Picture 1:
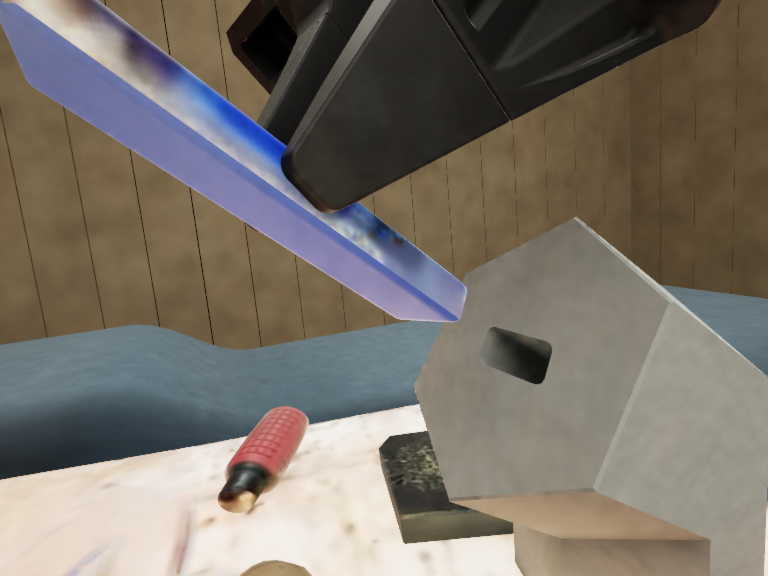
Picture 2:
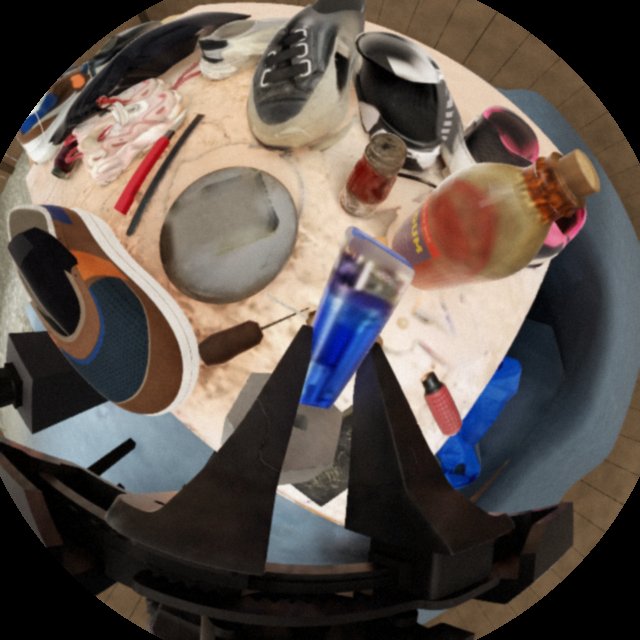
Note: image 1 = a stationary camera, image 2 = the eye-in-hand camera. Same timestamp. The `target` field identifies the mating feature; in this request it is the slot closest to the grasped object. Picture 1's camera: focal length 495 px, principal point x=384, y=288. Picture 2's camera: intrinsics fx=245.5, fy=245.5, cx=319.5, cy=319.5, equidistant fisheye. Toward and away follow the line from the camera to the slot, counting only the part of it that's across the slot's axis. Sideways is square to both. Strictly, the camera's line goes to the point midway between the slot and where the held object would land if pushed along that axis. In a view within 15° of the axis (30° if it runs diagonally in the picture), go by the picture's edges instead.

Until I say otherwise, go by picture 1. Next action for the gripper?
Swing the grasped object's back end 4.4° down in the image and 4.6° away from the camera, pivoting on its leading end. Roll it 11.0° clockwise, as seen from its back end. Move the grasped object 0.5 mm down in the image and 3.2 mm towards the camera. Then push it straight in.
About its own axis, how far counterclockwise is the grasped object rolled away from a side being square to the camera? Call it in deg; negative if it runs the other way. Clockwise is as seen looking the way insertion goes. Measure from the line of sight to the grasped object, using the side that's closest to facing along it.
22.2
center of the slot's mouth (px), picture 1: x=513, y=353
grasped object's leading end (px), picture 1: x=433, y=305
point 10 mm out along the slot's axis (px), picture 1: x=482, y=336
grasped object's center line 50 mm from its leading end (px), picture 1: x=228, y=162
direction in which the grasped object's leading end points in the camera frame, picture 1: [0.71, 0.48, 0.52]
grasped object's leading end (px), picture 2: x=309, y=399
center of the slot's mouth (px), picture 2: x=289, y=416
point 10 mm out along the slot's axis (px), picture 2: x=295, y=408
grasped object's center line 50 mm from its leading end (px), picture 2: x=346, y=325
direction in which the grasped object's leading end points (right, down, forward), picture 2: [-0.29, 0.74, 0.61]
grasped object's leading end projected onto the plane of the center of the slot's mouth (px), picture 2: x=294, y=420
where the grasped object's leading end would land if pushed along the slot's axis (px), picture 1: x=505, y=346
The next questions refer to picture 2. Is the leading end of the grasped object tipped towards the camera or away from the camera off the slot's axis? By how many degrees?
away, 4.7°
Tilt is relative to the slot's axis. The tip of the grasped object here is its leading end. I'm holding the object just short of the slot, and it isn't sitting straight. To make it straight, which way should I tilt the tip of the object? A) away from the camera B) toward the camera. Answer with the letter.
B
